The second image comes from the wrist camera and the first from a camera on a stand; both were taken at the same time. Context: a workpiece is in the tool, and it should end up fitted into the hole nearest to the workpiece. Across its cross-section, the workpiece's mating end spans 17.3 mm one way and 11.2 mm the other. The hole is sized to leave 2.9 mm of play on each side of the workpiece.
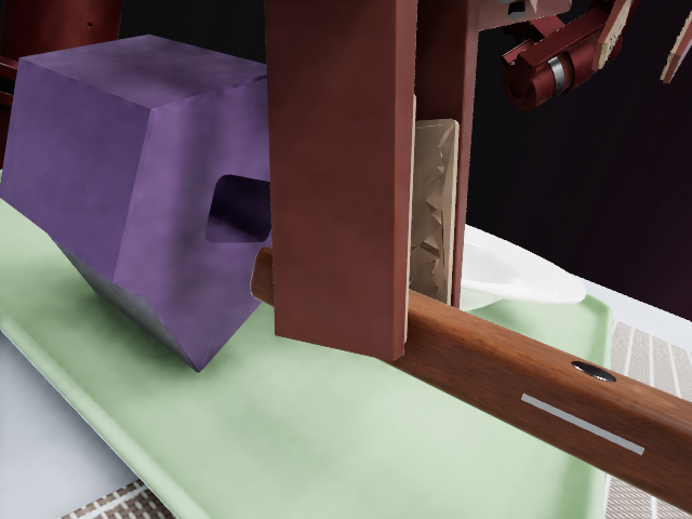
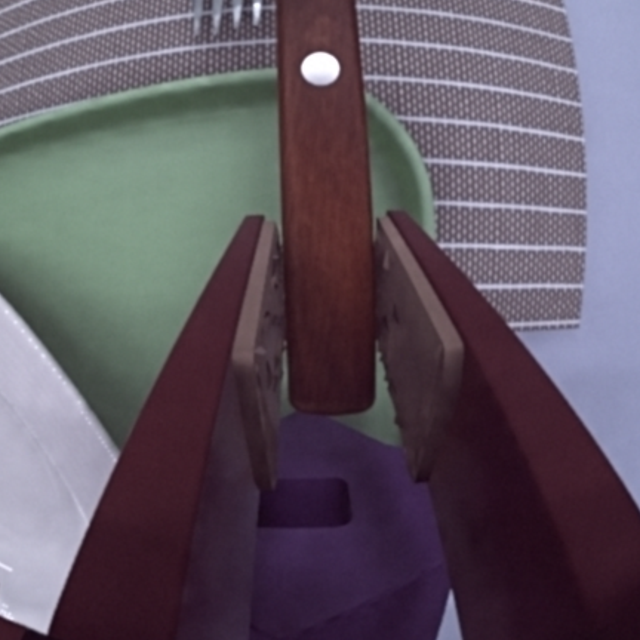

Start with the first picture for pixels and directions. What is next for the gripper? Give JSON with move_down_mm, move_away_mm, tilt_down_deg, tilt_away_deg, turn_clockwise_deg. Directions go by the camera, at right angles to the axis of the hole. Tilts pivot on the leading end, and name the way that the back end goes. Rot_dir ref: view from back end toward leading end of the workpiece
{"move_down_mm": -8.8, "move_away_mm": 5.8, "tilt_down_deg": 4, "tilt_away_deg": 3, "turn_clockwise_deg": -1}
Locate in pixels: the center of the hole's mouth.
(245, 211)
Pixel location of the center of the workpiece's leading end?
(271, 267)
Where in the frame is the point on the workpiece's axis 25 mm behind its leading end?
(366, 310)
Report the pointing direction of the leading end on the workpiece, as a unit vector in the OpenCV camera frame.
[-0.80, -0.32, 0.50]
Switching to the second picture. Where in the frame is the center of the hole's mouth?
(296, 501)
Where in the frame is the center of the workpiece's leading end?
(331, 406)
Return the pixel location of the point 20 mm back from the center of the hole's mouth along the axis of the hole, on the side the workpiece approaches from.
(288, 420)
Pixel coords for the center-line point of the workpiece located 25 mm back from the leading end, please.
(329, 286)
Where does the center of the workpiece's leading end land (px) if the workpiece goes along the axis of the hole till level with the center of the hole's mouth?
(335, 482)
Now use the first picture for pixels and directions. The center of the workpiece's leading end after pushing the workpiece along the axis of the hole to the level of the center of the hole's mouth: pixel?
(213, 235)
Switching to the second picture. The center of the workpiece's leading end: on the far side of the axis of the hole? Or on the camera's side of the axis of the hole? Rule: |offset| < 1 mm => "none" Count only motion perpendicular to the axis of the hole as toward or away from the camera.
Far side
